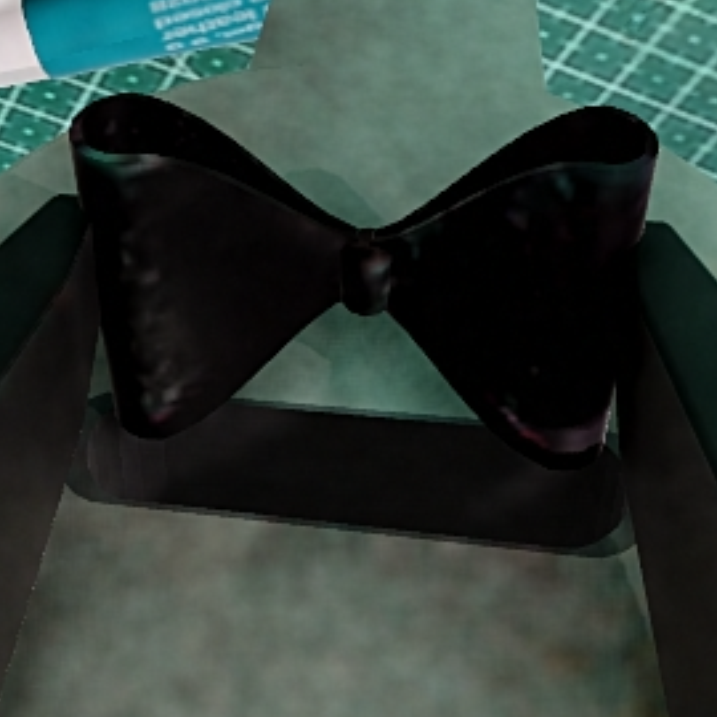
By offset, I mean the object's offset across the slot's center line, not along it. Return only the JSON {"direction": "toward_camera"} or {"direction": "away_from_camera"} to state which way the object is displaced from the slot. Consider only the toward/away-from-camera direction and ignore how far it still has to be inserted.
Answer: {"direction": "away_from_camera"}
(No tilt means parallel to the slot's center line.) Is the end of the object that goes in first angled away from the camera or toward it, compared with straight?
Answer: toward
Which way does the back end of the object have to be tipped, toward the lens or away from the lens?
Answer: Toward the lens
